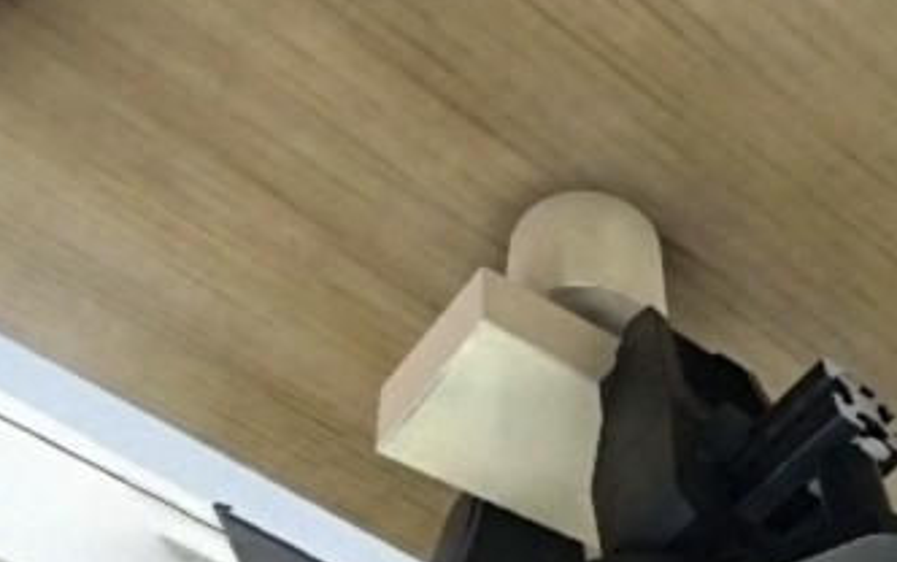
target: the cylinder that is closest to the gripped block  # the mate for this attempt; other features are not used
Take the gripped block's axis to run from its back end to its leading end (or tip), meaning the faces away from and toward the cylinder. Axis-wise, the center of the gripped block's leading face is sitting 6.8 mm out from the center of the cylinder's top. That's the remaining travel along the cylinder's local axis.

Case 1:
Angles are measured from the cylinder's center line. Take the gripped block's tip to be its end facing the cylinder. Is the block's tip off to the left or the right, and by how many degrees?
The left, 6°

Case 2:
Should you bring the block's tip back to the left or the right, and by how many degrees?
The right, 6°

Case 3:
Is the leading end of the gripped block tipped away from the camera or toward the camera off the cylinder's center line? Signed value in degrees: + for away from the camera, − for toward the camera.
1

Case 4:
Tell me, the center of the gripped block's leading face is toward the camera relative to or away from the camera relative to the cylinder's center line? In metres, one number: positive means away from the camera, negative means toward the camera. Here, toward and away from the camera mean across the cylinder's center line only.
0.0055

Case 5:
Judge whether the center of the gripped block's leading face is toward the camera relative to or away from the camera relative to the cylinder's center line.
away
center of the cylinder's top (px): x=584, y=353
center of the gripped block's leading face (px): x=582, y=404
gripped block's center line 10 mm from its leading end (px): x=588, y=448
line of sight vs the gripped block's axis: 43°
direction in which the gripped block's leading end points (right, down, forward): [-0.05, -0.51, 0.86]
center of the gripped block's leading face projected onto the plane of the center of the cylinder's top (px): x=582, y=377
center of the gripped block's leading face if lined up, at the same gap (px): x=584, y=380
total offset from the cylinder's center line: 0.0055 m
